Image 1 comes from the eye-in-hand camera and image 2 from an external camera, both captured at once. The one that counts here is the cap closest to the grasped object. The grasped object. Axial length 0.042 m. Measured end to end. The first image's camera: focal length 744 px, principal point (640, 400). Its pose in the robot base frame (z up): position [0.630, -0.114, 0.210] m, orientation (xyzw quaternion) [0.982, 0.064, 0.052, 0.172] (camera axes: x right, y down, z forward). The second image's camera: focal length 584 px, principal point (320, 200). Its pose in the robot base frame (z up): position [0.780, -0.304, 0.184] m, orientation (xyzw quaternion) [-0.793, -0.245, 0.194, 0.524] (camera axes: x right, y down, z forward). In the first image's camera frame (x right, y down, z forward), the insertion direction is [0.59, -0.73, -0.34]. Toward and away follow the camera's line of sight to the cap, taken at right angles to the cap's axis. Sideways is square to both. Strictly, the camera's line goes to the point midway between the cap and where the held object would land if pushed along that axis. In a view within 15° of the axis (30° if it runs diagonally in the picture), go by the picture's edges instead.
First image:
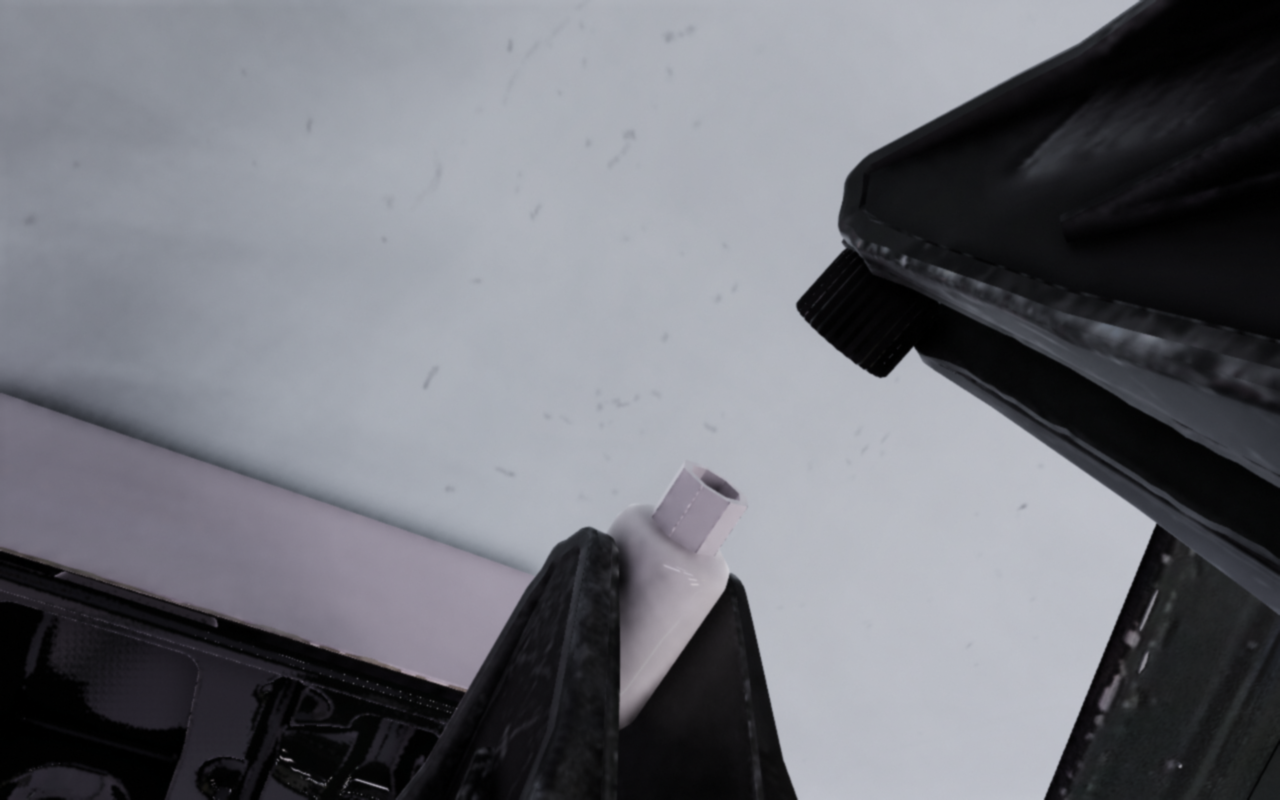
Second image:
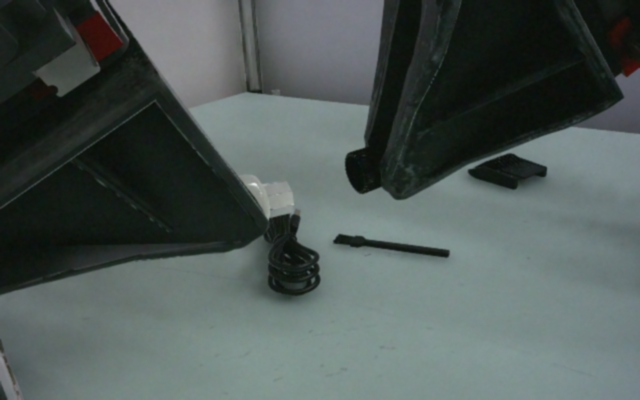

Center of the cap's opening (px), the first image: (838, 341)
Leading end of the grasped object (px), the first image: (716, 482)
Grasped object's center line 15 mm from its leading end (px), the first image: (664, 560)
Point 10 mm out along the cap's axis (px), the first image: (791, 394)
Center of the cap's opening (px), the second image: (354, 173)
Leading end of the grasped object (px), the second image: (285, 196)
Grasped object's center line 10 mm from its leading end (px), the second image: (259, 202)
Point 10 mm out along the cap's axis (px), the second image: (330, 182)
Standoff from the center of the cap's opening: 28 mm
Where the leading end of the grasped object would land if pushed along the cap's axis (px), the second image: (355, 172)
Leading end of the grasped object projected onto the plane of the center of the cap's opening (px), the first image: (841, 343)
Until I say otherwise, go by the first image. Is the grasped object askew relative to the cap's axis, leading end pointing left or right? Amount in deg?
8° left
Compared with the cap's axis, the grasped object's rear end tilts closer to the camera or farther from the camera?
Closer
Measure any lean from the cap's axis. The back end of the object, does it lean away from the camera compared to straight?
No
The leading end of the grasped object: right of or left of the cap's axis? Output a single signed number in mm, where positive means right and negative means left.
0
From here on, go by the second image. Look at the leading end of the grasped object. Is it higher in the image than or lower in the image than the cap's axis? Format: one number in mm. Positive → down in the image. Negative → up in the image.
0
